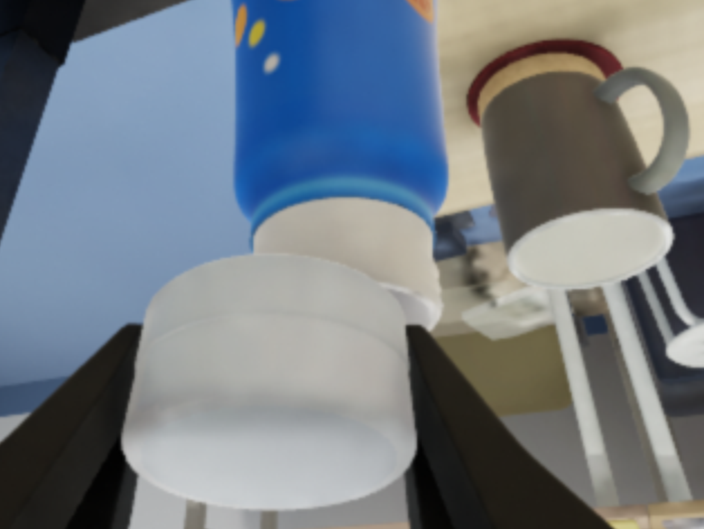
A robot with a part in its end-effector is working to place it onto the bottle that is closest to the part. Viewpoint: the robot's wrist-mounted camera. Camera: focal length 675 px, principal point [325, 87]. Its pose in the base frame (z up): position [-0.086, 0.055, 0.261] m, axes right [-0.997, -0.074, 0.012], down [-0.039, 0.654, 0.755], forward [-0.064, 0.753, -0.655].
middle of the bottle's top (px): [345, 321]
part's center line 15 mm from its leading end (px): [271, 424]
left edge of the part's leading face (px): [147, 328]
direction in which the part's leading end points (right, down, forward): [-0.01, -0.65, 0.76]
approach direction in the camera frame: [-0.01, -0.76, 0.66]
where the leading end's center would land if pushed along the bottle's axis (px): [277, 291]
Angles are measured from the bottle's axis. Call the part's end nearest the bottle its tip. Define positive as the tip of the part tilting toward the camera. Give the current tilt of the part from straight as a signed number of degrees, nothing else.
-8.2
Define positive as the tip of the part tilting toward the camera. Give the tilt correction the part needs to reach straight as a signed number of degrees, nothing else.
8.2
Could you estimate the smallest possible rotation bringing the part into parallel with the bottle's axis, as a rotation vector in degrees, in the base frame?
[-8, -1, 0]
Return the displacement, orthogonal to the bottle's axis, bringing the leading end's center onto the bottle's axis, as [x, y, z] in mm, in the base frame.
[-12.4, 11.8, 0.0]
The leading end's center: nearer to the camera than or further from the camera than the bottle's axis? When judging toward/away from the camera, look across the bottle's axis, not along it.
nearer
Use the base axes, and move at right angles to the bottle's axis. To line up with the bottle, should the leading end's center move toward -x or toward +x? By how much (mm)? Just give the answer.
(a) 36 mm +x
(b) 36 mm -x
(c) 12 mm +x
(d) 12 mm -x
d
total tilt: 8.2 degrees
